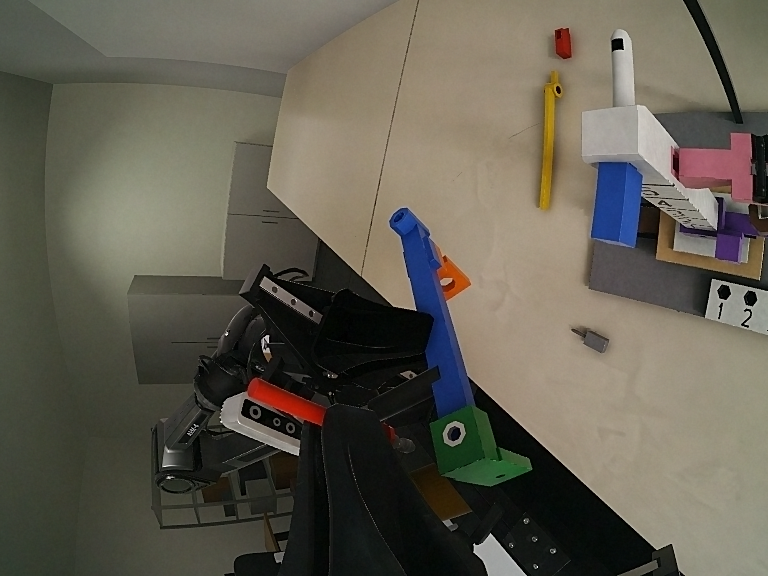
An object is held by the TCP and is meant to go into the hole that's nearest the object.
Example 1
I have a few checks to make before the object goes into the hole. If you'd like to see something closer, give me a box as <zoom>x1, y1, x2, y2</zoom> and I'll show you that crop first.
<zoom>370, 390, 480, 500</zoom>
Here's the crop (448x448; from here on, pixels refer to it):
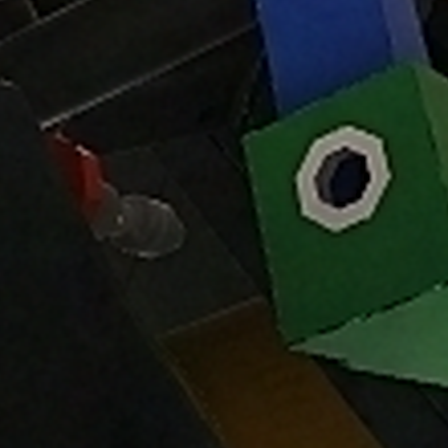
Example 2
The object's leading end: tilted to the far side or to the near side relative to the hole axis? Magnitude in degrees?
Near side, 1 degree
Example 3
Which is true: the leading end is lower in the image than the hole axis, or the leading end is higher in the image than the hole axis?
Lower
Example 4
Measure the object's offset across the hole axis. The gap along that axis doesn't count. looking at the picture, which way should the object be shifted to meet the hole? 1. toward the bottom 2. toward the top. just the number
2
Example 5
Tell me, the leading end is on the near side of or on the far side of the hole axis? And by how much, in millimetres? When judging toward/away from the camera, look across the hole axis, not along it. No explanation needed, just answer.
Far side, 9.9 mm
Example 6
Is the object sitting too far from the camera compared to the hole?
Yes
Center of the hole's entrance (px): (342, 178)
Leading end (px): (174, 236)
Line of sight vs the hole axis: 33 degrees
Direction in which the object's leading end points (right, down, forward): [0.65, 0.50, 0.57]
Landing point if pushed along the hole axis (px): (233, 254)
